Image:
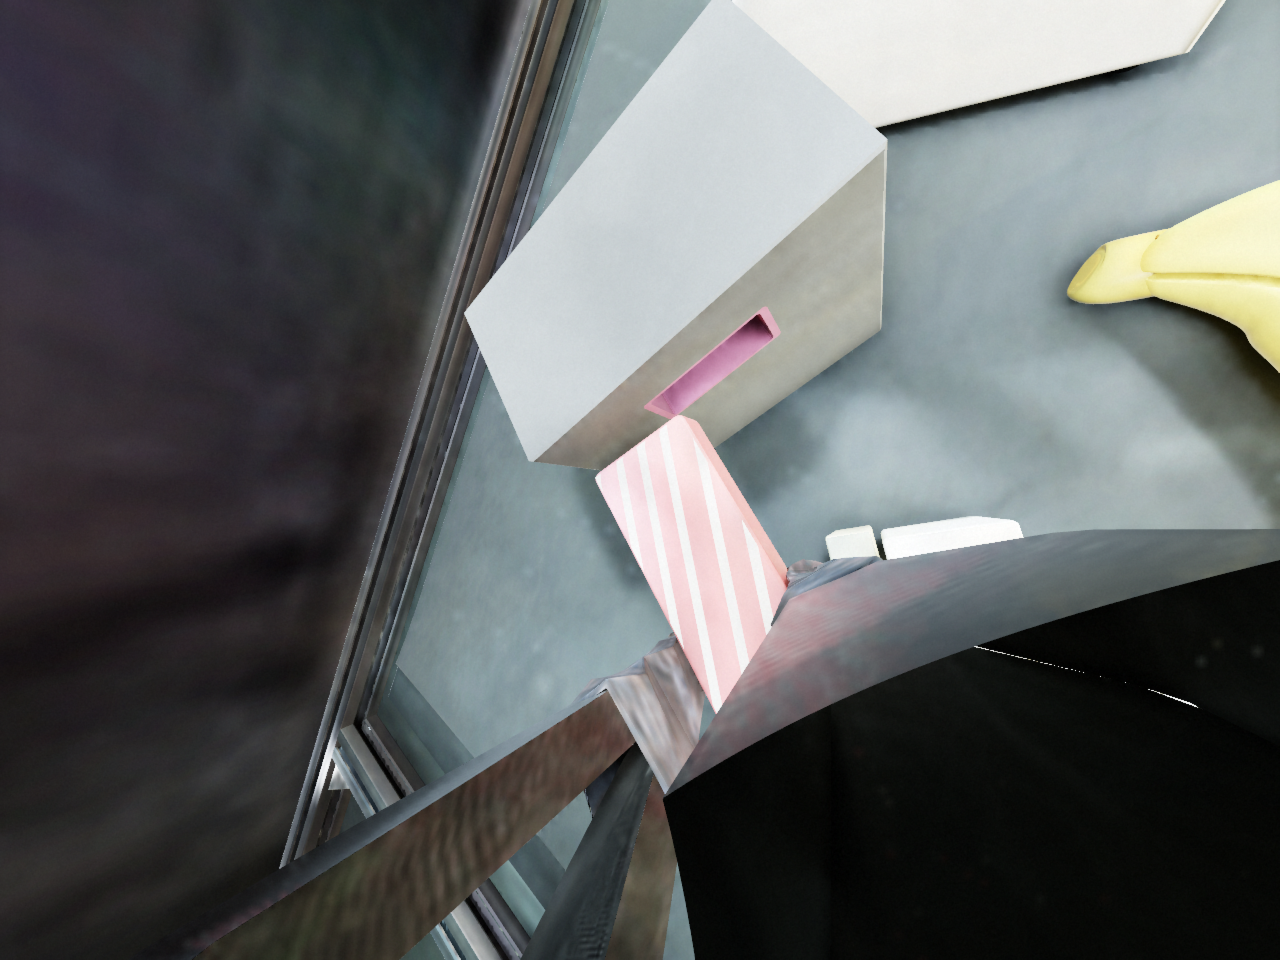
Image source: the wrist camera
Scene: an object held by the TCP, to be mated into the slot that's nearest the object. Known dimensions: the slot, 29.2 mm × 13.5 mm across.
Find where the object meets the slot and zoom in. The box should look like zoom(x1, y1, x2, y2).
zoom(360, 200, 870, 710)
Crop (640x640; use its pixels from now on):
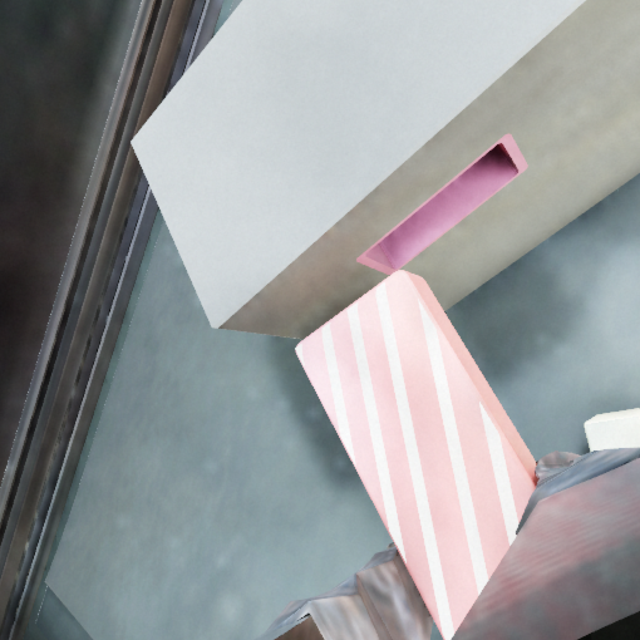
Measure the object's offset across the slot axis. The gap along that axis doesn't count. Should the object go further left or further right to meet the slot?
right
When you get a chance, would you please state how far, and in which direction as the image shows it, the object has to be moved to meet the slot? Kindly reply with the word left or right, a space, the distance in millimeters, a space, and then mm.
right 21.9 mm
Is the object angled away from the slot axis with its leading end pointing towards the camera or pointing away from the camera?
towards
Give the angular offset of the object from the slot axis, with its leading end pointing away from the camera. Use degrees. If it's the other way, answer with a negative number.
-5
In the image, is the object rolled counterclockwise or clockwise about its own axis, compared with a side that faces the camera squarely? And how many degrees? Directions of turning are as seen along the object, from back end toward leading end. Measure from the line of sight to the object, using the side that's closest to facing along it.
21° counterclockwise
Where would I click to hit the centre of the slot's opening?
(441, 213)
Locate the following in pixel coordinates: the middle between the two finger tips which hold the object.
(485, 521)
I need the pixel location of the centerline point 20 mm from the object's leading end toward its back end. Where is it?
(411, 409)
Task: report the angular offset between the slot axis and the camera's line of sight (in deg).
64
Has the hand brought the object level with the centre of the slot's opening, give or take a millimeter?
no
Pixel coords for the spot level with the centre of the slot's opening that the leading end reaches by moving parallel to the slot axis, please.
(335, 273)
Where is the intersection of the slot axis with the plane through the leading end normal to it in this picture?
(465, 249)
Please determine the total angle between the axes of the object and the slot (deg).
5
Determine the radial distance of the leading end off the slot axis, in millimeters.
22.1
